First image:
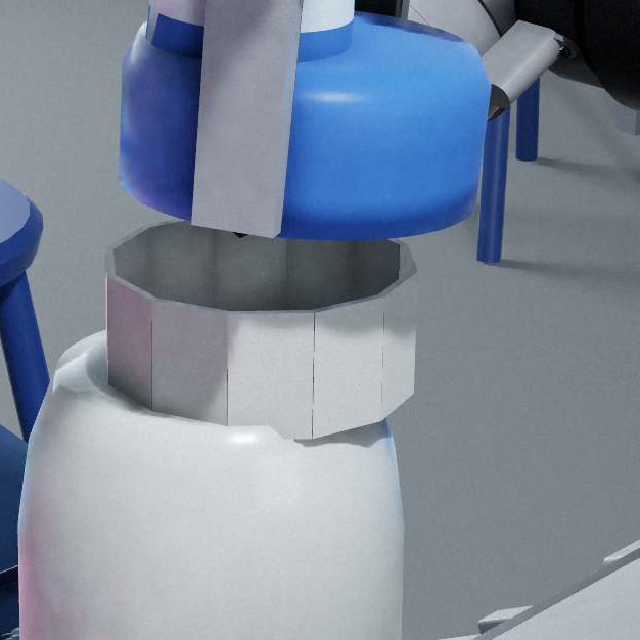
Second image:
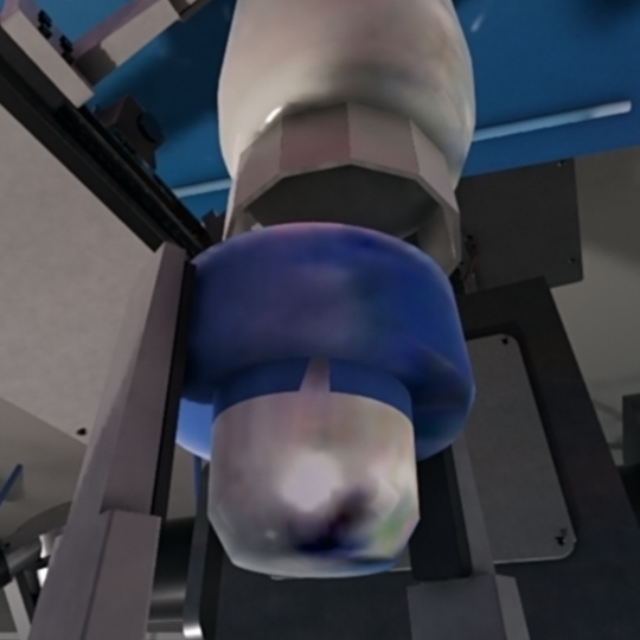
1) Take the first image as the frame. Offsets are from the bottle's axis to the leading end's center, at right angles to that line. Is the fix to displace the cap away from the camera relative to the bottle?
Yes
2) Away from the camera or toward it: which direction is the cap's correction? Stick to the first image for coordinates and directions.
Away from the camera.
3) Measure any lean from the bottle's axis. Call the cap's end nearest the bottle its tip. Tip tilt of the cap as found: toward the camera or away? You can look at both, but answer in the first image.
As found, the tip is tilted 2° toward the camera.
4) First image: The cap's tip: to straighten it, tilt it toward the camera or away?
Away, by 2°.
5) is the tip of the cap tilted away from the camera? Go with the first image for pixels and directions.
no
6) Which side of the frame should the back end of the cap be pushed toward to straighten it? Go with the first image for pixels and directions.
Left
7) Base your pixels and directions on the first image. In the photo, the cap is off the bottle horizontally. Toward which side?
The right side
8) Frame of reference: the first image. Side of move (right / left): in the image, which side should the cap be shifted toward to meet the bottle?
Left
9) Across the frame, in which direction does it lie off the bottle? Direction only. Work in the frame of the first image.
right
